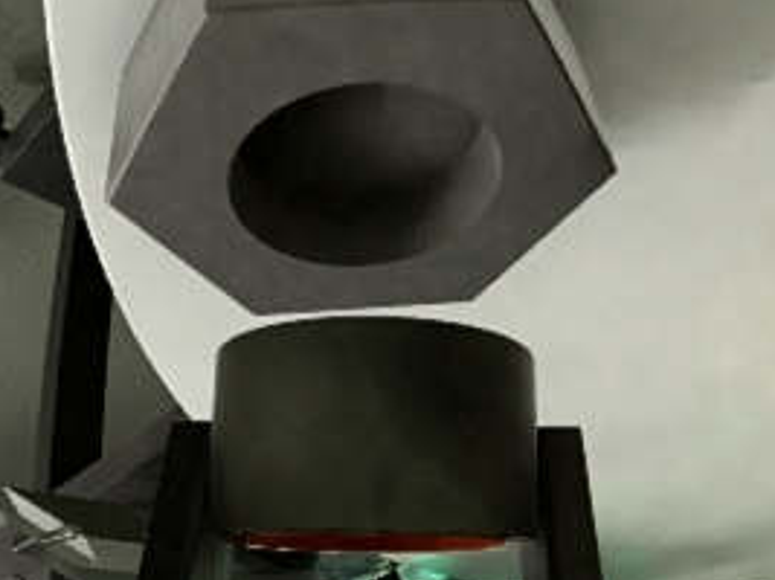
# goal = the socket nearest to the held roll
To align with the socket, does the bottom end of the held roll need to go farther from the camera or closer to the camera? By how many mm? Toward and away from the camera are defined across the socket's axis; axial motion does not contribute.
2.2 mm farther
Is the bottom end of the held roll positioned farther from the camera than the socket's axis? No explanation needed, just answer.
No
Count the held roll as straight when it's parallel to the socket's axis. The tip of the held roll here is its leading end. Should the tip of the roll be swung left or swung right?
It should be swung left.
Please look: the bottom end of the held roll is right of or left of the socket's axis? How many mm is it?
1.4 mm left
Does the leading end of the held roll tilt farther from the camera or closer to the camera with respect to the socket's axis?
Closer
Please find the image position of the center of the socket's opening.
(365, 184)
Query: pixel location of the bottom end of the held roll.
(375, 362)
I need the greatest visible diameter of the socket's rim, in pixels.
275
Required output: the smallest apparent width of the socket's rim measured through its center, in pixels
182
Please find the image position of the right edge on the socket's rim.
(501, 171)
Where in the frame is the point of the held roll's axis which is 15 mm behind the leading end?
(373, 465)
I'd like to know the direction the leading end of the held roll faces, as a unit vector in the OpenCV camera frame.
[0.01, -0.96, 0.29]
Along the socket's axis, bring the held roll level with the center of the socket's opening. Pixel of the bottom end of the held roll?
(356, 176)
